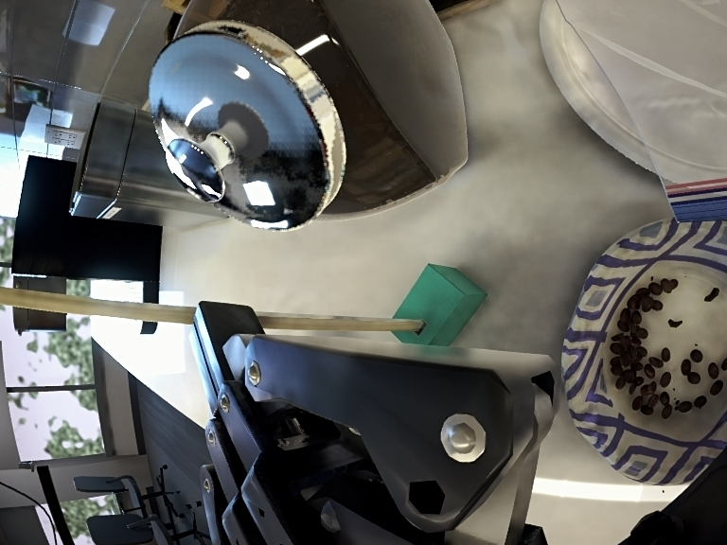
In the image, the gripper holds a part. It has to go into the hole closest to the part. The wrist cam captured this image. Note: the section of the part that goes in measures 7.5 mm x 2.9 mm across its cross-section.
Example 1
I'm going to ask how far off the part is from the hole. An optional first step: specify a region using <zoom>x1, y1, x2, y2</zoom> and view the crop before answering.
<zoom>380, 270, 480, 370</zoom>
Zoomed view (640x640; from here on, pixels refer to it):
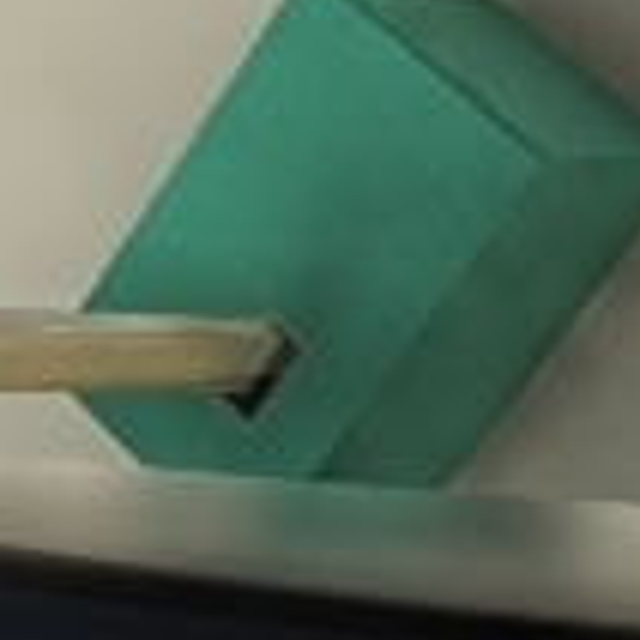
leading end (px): (254, 356)
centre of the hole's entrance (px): (257, 369)
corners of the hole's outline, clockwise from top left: (266, 314), (303, 348), (249, 424), (212, 389)
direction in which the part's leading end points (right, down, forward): [0.68, 0.12, 0.72]
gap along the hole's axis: 4.0 mm
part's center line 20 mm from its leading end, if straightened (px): (145, 372)

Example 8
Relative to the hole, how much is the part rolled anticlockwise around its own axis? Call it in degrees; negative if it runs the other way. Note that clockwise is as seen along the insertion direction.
1

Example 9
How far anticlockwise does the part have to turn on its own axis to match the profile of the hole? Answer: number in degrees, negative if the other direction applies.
-1

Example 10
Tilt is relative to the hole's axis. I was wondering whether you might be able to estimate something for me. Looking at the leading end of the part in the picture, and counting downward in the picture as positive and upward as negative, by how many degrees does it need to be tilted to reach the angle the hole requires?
-5°

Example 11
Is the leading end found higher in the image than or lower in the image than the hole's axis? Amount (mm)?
1.3 mm higher

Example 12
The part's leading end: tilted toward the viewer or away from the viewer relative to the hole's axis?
toward

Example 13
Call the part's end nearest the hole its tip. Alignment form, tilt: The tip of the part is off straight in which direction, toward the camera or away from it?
The tip is off straight by 4° toward the camera.

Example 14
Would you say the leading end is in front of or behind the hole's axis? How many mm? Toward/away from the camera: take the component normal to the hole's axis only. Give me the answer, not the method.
2.1 mm in front
